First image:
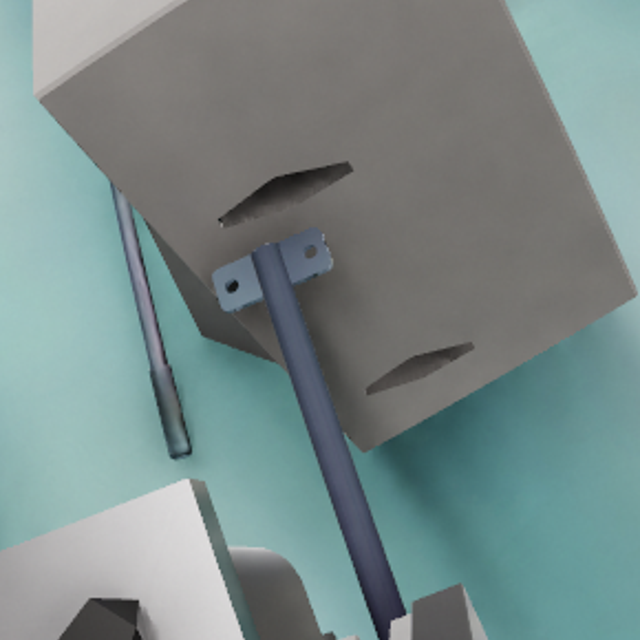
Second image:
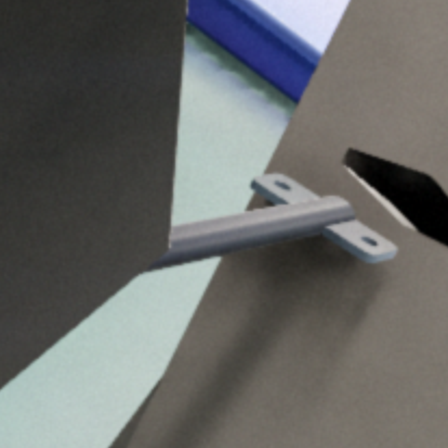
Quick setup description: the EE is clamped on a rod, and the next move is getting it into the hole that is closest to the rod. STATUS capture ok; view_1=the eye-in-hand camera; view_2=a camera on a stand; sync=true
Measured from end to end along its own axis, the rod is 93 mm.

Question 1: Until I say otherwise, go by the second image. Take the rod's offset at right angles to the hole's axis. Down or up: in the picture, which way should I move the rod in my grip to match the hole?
up

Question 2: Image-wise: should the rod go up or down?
Up

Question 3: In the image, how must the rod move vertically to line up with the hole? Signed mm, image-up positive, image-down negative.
+1.5 mm

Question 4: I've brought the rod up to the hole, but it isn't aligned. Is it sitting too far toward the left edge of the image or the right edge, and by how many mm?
The left edge, 8.9 mm

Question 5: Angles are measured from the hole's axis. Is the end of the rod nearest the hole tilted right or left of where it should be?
right

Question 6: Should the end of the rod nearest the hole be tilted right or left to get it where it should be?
left

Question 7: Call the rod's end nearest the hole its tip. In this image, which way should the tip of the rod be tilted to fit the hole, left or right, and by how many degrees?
Left, 14.1 degrees

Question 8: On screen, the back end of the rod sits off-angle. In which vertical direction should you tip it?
Up

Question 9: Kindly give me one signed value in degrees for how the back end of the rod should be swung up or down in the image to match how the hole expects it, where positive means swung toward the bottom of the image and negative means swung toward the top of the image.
-14.9°

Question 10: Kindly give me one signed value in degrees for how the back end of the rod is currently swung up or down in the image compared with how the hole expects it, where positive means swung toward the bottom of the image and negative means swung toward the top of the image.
+14.9°
